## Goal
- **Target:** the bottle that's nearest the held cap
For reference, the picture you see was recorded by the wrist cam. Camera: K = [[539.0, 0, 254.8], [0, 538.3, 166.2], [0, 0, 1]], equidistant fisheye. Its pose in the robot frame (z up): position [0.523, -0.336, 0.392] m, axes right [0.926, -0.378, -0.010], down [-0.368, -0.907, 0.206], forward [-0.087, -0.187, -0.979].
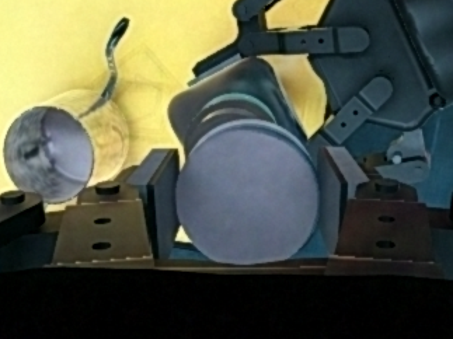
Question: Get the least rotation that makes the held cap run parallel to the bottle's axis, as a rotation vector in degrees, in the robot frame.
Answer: [1, -1, 0]
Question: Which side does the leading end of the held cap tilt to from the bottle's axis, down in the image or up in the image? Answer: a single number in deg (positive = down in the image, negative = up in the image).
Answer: 2
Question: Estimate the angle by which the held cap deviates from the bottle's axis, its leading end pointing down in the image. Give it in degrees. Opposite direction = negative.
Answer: 2
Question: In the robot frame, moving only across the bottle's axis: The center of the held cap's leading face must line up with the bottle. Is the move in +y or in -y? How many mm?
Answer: +y, 5.0 mm
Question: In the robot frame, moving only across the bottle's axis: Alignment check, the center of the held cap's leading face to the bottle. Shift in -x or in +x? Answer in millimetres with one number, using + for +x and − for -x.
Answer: -5.7
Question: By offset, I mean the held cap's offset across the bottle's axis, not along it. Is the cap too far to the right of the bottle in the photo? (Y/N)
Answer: Y
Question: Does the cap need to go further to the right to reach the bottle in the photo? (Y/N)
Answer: N
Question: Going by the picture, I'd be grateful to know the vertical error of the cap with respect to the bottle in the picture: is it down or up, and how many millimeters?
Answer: Down, 2.5 mm
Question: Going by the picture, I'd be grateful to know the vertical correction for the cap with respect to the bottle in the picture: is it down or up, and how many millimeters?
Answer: Up, 2.5 mm
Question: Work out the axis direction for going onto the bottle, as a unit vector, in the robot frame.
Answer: [0.00, 0.00, -1.00]
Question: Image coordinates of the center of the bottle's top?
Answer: (230, 158)
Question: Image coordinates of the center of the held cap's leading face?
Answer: (249, 184)
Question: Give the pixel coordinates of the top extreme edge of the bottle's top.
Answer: (229, 112)
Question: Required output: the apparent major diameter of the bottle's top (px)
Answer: 91 px
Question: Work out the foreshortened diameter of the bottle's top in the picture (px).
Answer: 89 px
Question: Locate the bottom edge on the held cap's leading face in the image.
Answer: (249, 248)
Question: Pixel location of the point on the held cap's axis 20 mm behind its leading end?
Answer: (248, 201)
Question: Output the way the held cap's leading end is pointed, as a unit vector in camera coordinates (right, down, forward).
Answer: [0.00, -0.18, 0.98]
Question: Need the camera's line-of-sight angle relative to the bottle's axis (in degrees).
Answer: 11 degrees
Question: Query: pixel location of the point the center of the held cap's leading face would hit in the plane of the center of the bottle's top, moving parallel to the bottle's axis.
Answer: (250, 165)
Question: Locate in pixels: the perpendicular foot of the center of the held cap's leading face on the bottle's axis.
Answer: (224, 176)
